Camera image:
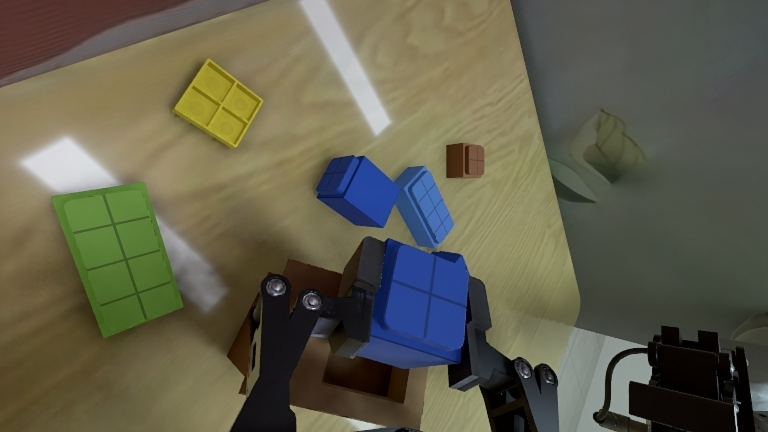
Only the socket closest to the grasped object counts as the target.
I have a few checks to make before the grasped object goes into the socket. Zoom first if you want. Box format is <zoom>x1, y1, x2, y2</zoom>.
<zoom>260, 162, 530, 432</zoom>
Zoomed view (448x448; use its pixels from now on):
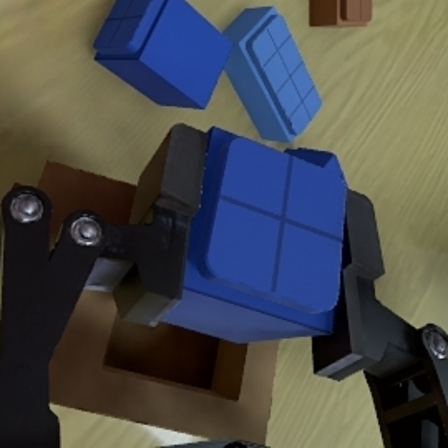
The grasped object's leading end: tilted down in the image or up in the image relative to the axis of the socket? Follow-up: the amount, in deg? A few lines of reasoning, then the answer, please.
Leading end at (194, 259)
30 mm back along its center line: (250, 234)
If it were straight, that would be at (229, 242)
The difference has a component of 9.2 px up in the image
At about 5.13 px/mm, that's 9.2 / 5.13 = 1.8 mm
Its rear end leans asin(1.8 / 30) = 3° that way, so its leading end points down in the image
Answer: Down, 3 deg
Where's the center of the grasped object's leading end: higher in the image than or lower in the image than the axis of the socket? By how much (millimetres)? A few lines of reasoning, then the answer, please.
Leading end at (194, 259), socket at (187, 310)
Gap along the axis ≈ 4.4 mm
Pushed straight in, it lands at (190, 261)
Its miss has a component of 49.0 px up in the image
Scale that way ≈ 4.24 px/mm
Offset = 49.0 / 4.24 = 11.6 mm
Answer: Higher, 11.6 mm
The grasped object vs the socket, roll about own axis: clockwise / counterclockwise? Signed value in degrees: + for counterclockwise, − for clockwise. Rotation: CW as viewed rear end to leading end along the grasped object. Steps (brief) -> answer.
Across its leading end, its midline runs from (180, 326) to (207, 199)
Matched to the socket, that would run from (181, 327) to (206, 199)
So it's rolled about 1° clockwise
Answer: -1
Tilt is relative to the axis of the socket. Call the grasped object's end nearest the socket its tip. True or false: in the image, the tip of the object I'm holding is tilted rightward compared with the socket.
False
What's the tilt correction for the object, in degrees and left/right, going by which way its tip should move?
8° right
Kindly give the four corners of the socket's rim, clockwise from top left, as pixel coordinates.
(140, 224), (262, 258), (238, 402), (100, 369)
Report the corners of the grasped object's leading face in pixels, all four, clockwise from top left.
(152, 179), (260, 218), (240, 344), (116, 307)
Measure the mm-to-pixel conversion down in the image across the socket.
4.4
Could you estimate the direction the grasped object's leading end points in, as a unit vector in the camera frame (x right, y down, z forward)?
[-0.39, 0.43, 0.82]
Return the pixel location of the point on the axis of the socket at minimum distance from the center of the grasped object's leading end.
(191, 309)
